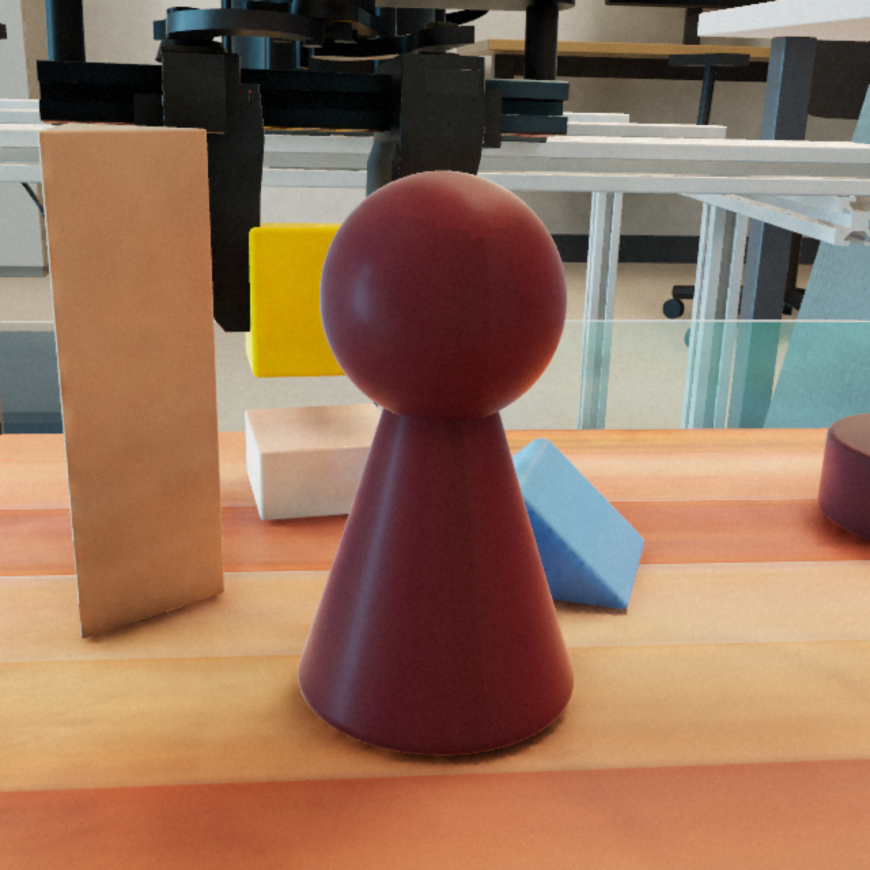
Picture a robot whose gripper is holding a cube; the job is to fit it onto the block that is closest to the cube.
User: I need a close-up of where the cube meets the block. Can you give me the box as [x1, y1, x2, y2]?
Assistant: [110, 160, 430, 480]
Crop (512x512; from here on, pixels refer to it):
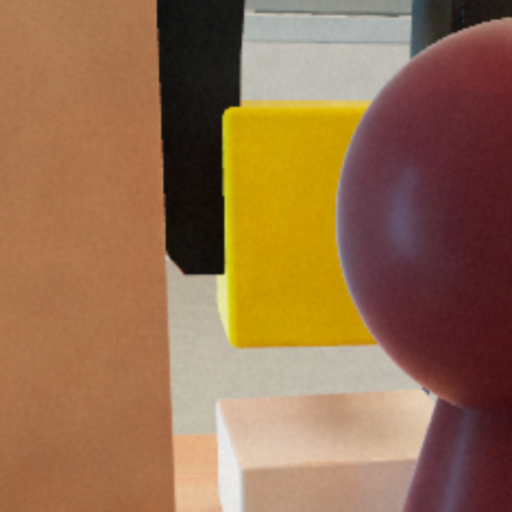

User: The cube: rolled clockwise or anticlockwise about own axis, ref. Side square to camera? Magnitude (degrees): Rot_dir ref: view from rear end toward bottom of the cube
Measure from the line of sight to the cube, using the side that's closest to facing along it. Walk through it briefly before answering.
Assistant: Across its bottom, its midline runs from [222, 331] to [444, 326]
Square to the camera, that would run from [222, 329] to [445, 328]
So it's rolled about 6° anticlockwise
Answer: anticlockwise, 6 deg

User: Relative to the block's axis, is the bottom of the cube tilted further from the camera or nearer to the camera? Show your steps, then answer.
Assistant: If it were straight, the cube would be seen about 75° from end-on
It's seen about 81° from end-on
Its rear end leans 81 - 75 = 6° further from the camera, so its bottom points nearer to the camera
Answer: nearer

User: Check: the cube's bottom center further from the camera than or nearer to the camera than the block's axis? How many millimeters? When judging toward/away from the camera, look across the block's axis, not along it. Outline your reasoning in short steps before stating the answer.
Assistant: Bottom at [334, 328], block at [338, 424]
Gap along the axis ≈ 11.3 mm
Pushed straight on, it lands at [335, 413]
Its miss has a component of 11.5 px further from the camera
Scale that way ≈ 2.35 px/mm
Offset = 11.5 / 2.35 = 4.9 mm
Answer: further, 4.9 mm

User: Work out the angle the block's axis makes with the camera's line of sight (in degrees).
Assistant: 72 deg

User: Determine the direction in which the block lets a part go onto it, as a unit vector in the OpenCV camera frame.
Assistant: [-0.03, 0.95, 0.31]

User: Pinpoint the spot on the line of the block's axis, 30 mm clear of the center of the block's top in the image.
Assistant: [336, 190]

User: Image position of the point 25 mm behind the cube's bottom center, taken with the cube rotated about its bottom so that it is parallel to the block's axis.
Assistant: [333, 132]
